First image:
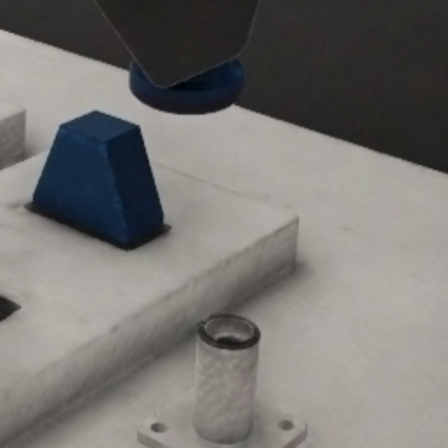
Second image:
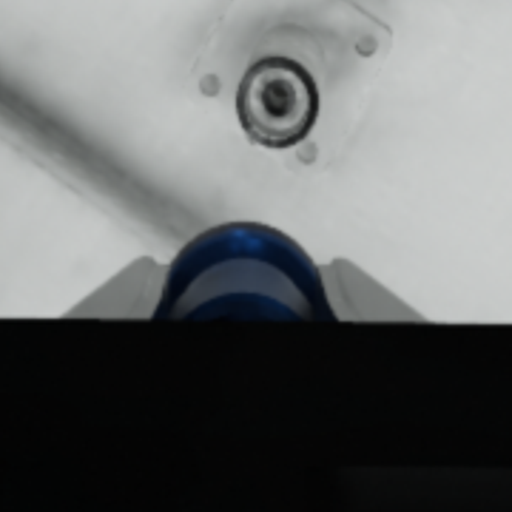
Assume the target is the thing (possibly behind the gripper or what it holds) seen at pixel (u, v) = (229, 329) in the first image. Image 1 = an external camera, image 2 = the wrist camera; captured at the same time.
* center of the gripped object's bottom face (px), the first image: (186, 90)
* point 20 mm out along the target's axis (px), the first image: (238, 193)
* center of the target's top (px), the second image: (277, 103)
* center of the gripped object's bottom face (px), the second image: (241, 318)
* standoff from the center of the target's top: 34 mm
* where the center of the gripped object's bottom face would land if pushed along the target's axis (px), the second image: (274, 185)
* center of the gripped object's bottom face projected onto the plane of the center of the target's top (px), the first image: (174, 322)
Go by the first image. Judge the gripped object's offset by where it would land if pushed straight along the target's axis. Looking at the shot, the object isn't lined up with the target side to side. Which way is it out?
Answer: Left
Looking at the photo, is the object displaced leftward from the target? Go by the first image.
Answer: Yes
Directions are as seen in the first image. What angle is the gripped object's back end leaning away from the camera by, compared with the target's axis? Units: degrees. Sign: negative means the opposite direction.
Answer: -5
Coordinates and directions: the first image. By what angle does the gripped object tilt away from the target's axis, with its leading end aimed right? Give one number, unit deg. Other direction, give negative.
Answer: 0
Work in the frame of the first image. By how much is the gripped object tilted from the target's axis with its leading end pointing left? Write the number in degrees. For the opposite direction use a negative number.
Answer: 0
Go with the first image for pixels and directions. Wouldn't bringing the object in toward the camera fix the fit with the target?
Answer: Yes
